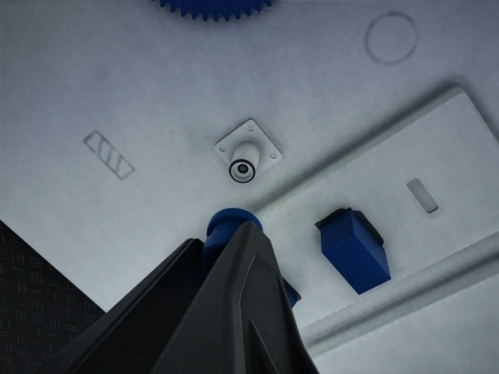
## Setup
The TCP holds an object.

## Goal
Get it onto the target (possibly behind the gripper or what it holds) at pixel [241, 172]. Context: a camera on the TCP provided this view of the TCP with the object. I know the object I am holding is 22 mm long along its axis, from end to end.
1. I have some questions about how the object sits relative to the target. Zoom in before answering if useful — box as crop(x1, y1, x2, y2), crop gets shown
crop(160, 110, 310, 260)
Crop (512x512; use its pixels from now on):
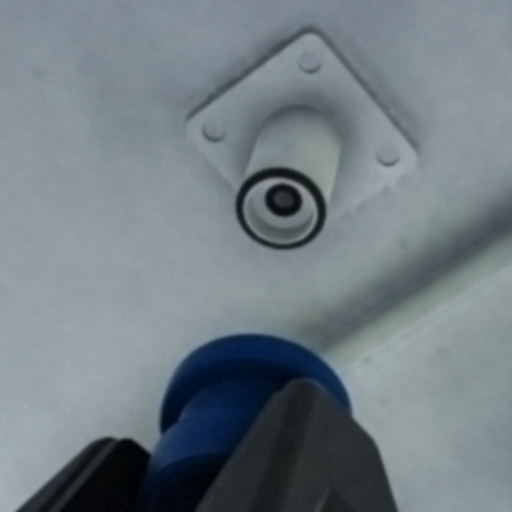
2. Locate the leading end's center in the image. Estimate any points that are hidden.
[259, 410]
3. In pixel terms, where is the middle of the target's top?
[280, 211]
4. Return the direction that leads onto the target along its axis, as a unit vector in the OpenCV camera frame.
[0.12, -0.48, 0.87]
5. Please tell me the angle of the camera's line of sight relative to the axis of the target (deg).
28 degrees
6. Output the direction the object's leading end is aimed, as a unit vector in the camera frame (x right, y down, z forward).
[0.13, -0.49, 0.86]
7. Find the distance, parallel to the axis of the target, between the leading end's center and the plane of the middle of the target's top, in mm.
29.4 mm
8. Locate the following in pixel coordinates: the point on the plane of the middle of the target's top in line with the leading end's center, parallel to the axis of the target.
[305, 233]
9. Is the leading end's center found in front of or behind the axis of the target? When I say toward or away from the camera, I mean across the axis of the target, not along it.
Behind
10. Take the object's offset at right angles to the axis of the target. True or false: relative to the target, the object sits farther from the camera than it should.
True
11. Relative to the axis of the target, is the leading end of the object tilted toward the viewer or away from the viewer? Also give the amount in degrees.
Toward, 1 degree
